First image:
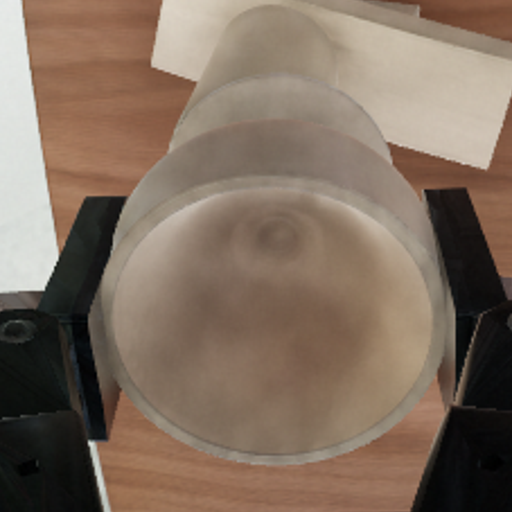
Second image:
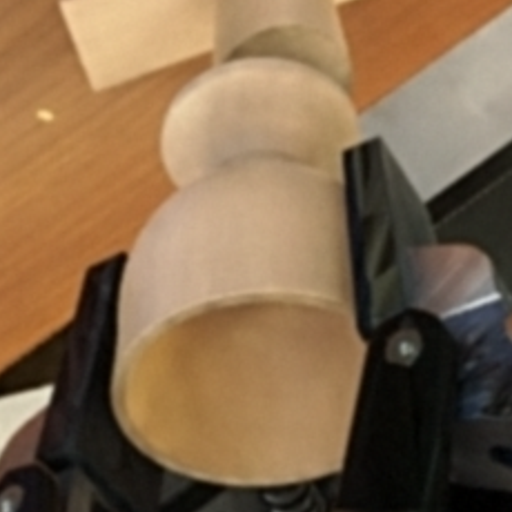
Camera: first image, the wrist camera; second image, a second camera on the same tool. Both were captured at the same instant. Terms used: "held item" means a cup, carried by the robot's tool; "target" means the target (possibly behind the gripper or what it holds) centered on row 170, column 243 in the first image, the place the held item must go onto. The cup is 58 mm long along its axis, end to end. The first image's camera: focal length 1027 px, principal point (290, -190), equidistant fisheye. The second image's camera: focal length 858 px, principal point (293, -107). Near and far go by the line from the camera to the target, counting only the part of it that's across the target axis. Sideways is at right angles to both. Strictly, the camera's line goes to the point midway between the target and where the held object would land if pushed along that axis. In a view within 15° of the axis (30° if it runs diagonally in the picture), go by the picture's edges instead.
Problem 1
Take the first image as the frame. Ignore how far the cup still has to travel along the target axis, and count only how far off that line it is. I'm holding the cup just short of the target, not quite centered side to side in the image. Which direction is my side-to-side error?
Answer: Rightward.
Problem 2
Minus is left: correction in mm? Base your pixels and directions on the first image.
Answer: -8.6 mm
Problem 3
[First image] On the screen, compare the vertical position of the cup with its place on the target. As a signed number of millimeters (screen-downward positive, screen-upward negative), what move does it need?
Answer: +2.4 mm
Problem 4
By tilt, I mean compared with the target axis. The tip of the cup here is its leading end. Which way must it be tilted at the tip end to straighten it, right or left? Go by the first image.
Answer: right
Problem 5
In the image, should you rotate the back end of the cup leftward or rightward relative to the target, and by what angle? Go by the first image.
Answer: Leftward, 15°
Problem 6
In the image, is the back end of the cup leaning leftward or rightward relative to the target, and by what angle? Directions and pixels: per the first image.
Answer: Rightward, 15°
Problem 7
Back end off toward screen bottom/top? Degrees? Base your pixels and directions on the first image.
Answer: Toward screen top, 4°
